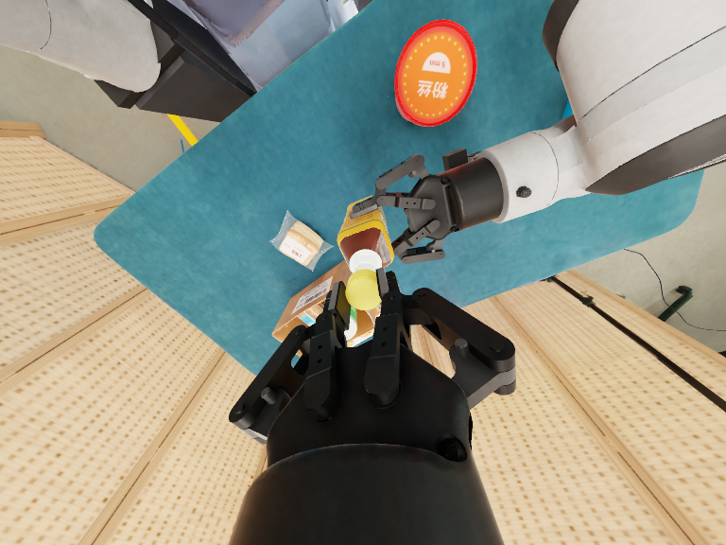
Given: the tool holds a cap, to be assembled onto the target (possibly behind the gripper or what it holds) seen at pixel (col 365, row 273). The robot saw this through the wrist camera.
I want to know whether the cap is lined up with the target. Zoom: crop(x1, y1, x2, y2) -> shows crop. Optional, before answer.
crop(310, 240, 410, 340)
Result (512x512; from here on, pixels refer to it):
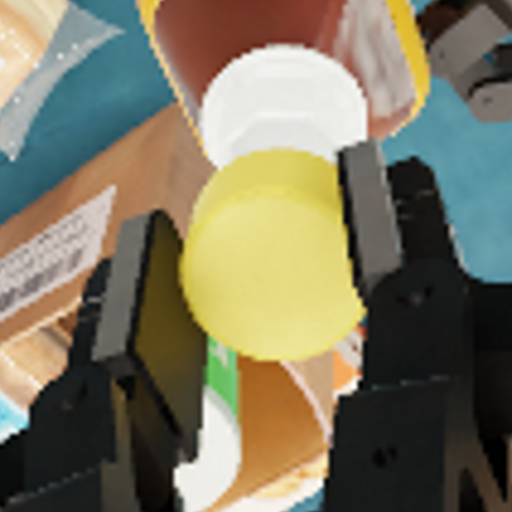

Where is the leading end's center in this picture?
(282, 232)

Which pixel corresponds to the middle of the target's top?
(283, 170)

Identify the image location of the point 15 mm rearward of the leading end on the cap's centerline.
(277, 273)

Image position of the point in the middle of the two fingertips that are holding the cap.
(269, 246)

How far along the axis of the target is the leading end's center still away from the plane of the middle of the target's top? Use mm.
17.3 mm

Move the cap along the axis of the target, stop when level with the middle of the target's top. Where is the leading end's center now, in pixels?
(283, 179)

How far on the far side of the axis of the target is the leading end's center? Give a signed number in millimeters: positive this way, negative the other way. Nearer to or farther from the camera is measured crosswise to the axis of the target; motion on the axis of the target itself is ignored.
+2.0

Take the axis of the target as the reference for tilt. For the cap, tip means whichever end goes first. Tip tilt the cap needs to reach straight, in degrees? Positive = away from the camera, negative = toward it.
-8°

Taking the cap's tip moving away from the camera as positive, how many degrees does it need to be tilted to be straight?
-8°

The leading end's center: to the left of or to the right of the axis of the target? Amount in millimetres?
0.0 mm
